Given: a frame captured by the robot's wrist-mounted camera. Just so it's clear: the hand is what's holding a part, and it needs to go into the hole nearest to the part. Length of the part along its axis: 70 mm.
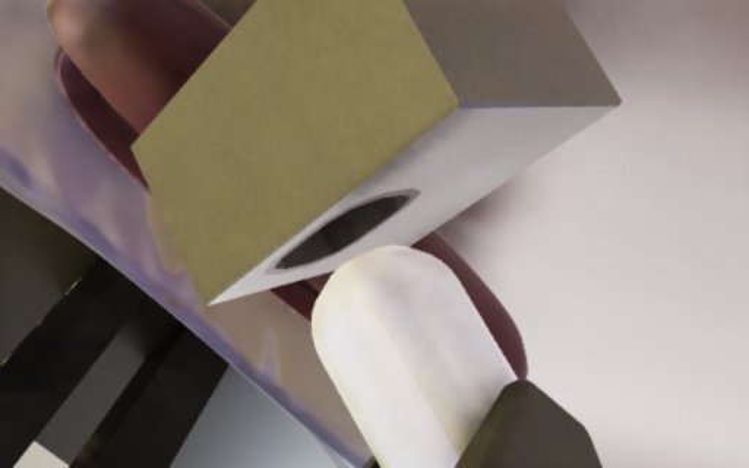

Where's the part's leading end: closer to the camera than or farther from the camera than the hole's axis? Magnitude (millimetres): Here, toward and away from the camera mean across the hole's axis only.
Closer, 15.7 mm

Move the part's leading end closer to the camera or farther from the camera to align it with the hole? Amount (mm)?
Farther, 15.7 mm

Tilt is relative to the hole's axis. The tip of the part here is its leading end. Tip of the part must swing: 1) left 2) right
2

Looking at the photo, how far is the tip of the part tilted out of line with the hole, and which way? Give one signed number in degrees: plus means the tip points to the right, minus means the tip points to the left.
-3°

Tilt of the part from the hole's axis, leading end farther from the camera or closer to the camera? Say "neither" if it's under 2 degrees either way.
Closer

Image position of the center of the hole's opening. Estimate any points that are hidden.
(342, 233)

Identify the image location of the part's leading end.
(354, 259)

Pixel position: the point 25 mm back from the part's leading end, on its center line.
(439, 407)

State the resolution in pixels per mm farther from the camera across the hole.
1.2

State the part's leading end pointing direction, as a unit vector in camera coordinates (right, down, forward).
[-0.50, -0.86, 0.13]

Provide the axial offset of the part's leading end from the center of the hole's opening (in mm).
7.9 mm

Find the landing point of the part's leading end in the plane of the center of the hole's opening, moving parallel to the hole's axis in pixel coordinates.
(331, 214)
